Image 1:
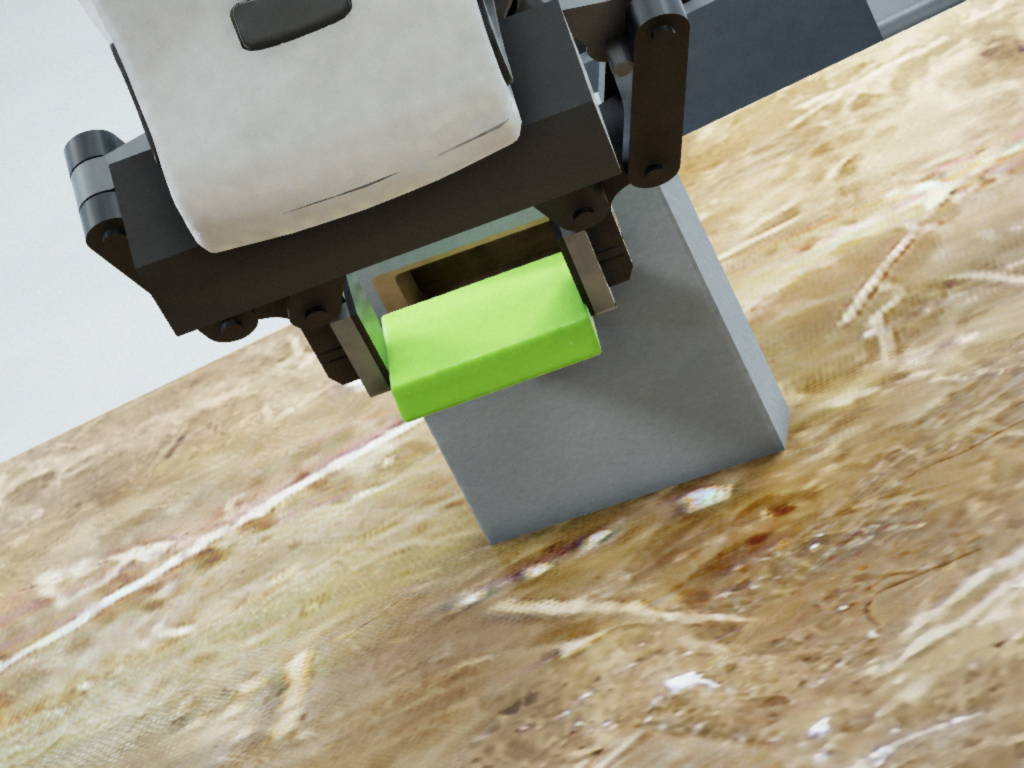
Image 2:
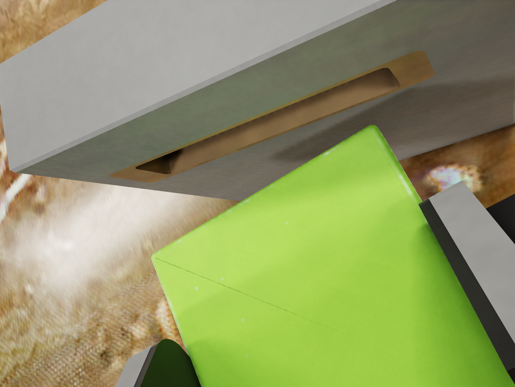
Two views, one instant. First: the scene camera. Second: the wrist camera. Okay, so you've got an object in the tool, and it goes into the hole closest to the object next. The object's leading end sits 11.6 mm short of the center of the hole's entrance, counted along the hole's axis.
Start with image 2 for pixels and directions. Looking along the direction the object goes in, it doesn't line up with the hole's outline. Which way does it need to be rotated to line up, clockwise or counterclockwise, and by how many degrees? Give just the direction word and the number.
counterclockwise 5
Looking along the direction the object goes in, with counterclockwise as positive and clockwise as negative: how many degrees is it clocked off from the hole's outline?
-5°
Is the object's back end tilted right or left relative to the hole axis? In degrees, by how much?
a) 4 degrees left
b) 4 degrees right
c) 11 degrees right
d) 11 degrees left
c
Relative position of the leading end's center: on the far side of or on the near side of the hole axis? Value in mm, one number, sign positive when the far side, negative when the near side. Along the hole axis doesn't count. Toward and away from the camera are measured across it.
+3.6
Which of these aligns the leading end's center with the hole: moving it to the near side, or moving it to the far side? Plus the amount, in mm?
near side, 3.6 mm
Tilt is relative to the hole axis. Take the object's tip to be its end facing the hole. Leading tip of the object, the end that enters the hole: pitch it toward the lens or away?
Toward the lens
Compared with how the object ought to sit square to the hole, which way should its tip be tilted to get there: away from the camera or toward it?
Toward it
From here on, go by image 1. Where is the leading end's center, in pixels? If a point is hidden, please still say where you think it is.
(481, 298)
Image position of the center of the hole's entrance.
(498, 263)
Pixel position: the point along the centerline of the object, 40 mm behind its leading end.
(492, 359)
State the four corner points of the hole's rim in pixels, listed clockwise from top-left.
(393, 275), (583, 208), (604, 250), (414, 316)
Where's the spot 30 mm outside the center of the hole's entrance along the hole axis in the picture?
(481, 322)
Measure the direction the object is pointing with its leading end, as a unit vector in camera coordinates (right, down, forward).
[-0.07, -0.36, 0.93]
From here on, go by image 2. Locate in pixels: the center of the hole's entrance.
(260, 129)
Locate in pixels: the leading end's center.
(262, 196)
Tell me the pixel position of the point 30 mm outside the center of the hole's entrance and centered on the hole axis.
(299, 292)
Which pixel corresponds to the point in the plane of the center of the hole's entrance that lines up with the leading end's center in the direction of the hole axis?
(248, 138)
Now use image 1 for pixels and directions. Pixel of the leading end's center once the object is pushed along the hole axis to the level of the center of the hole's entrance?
(488, 276)
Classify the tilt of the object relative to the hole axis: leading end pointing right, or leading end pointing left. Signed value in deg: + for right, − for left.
-9
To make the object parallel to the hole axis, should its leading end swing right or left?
right
